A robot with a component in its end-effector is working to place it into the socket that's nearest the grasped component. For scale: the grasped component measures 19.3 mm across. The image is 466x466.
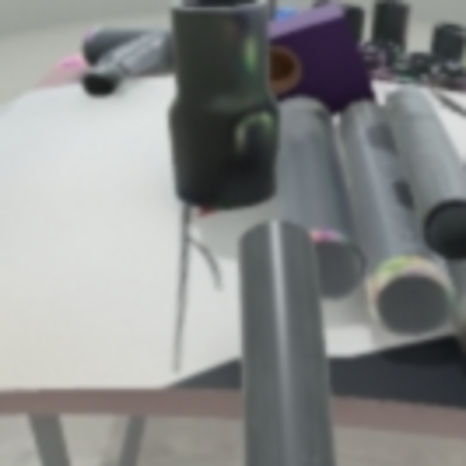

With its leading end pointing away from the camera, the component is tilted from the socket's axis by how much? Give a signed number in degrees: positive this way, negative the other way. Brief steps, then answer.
If it were straight, the component would be seen about 32° from end-on
It's seen about 46° from end-on
Its tail end leans 46 - 32 = 14° away from the camera, so its leading end points towards the camera
Final answer: -14

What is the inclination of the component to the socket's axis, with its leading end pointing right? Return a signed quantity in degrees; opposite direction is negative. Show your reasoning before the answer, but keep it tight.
Leading end at x=276, y=245
50 mm back along its center line: x=287, y=412
If it were straight, that would be at x=276, y=377
The difference has a component of 11.5 px right
At about 4.82 px/mm, that's 11.5 / 4.82 = 2.4 mm
Its tail end leans asin(2.4 / 50) = 3° that way, so its leading end points left
Final answer: -3

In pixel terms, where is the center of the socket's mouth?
x=273, y=70

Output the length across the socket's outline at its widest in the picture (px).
46

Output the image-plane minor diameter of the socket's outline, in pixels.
39

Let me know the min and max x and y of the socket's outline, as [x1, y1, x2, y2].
[250, 50, 296, 89]

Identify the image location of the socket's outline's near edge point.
x=272, y=50

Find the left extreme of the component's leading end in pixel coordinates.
x=237, y=247

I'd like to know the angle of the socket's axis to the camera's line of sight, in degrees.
16

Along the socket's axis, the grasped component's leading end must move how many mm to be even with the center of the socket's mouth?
Hard to tell at this size: roughly 134 to 167 mm. A closer look would settle it.

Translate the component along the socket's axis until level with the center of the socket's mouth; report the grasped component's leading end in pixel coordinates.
x=274, y=72
